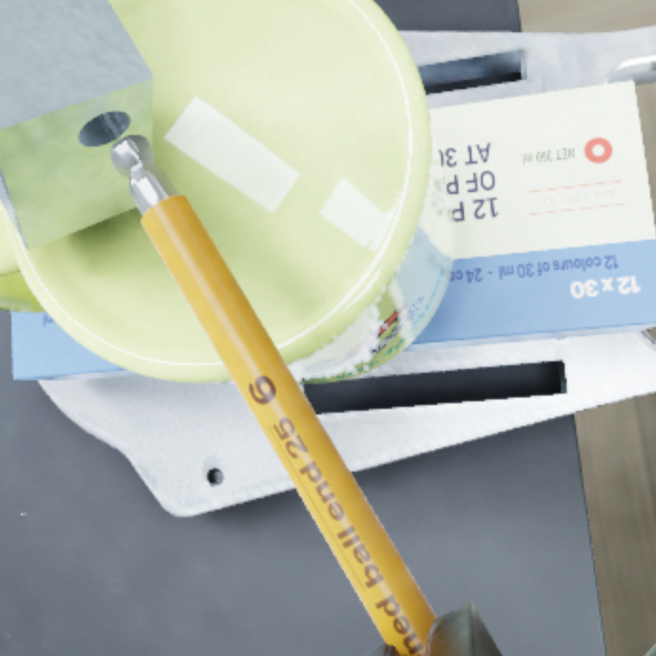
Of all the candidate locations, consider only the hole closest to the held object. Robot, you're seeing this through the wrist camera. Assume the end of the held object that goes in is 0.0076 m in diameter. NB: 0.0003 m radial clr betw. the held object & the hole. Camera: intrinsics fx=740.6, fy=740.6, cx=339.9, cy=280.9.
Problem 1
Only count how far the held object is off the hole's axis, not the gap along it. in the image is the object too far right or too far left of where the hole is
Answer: too far right
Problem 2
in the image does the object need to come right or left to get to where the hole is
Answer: left
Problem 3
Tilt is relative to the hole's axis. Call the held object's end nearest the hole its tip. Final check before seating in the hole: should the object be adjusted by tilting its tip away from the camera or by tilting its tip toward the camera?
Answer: It should be adjusted by tilting its tip 5° away from the camera.
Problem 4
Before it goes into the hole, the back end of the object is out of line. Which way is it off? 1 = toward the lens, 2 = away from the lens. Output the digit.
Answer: 2
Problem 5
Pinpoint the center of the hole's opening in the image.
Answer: x=104, y=129
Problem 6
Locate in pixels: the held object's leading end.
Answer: x=125, y=143
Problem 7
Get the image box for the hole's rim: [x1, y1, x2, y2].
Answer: [78, 111, 130, 146]
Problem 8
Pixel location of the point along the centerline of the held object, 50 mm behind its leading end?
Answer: x=297, y=437
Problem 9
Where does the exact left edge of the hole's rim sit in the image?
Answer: x=79, y=142
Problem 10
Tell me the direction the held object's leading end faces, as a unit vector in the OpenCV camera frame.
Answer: [-0.52, -0.85, 0.13]
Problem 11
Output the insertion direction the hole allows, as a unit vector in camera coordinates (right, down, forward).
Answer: [-0.52, -0.83, 0.21]
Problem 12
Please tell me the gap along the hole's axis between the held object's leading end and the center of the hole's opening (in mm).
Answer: 3.4 mm
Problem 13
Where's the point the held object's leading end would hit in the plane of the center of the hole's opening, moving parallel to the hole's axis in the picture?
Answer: x=114, y=125
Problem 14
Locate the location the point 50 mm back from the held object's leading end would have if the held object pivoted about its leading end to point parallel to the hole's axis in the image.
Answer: x=296, y=437
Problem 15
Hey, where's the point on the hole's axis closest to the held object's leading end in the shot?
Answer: x=115, y=147
